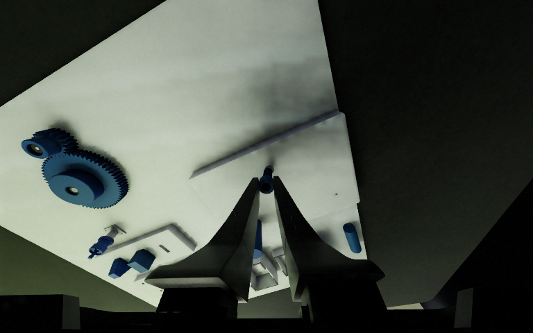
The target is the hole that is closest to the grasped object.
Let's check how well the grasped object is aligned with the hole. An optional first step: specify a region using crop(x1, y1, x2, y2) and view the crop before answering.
crop(210, 120, 310, 220)
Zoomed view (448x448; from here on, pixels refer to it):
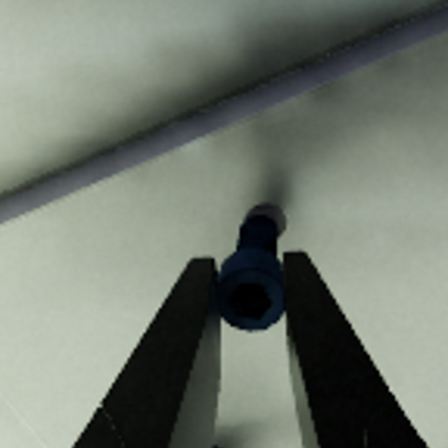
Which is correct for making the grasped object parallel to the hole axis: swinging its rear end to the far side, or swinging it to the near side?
Far side
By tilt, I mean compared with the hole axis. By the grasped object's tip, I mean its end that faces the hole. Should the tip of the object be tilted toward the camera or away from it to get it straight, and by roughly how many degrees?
Toward the camera, 7°
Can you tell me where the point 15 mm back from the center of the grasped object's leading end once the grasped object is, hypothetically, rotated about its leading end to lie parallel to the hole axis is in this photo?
[264, 271]
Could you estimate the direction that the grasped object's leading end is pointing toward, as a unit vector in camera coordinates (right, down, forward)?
[0.06, -0.39, 0.92]
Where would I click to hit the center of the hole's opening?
[265, 223]
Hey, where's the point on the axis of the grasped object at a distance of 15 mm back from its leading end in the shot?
[254, 264]
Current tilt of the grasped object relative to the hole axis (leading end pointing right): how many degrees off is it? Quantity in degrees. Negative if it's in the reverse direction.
6
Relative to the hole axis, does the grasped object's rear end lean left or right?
Left
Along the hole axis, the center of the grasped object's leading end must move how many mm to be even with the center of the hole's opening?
2 mm
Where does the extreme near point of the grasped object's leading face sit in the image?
[256, 213]
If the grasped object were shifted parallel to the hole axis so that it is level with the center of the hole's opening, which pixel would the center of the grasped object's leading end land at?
[258, 227]
